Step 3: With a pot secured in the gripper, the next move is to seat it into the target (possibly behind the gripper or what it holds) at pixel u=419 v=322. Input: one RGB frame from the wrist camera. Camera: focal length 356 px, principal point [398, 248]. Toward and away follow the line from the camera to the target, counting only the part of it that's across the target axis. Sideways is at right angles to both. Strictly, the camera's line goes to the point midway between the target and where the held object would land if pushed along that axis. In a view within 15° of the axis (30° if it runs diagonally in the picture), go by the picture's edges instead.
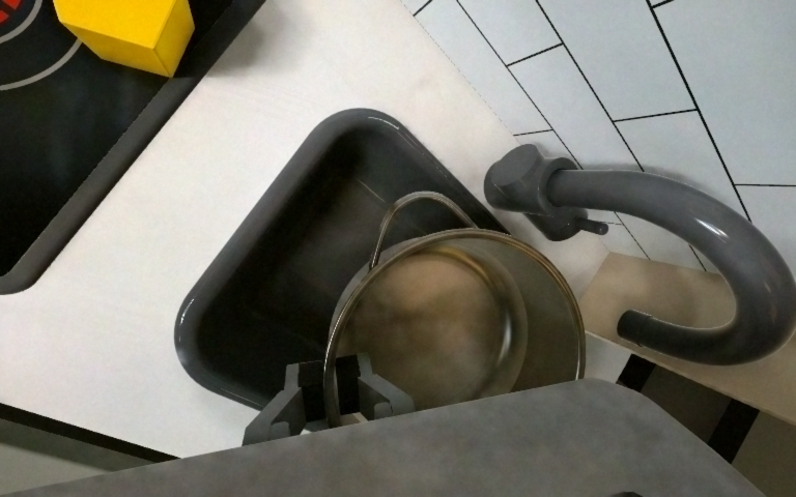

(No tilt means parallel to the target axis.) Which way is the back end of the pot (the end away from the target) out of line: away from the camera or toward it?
Toward it

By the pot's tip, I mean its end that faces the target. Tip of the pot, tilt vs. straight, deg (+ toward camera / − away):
-12°

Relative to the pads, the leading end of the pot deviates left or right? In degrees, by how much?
left, 2°

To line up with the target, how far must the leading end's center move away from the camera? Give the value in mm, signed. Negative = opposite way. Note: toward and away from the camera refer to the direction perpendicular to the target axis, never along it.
+11.1

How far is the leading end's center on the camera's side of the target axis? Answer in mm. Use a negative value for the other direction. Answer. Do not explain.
+11.1

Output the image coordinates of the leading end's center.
[426, 333]

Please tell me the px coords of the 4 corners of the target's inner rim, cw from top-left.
[363, 96], [572, 301], [458, 481], [165, 356]

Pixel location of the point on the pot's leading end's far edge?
[484, 379]

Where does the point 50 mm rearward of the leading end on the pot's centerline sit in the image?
[464, 368]

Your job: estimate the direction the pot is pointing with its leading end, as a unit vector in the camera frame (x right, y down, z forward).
[-0.25, -0.07, 0.97]

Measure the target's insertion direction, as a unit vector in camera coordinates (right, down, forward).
[-0.41, -0.18, 0.89]

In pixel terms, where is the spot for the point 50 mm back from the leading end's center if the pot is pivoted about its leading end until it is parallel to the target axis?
[481, 377]
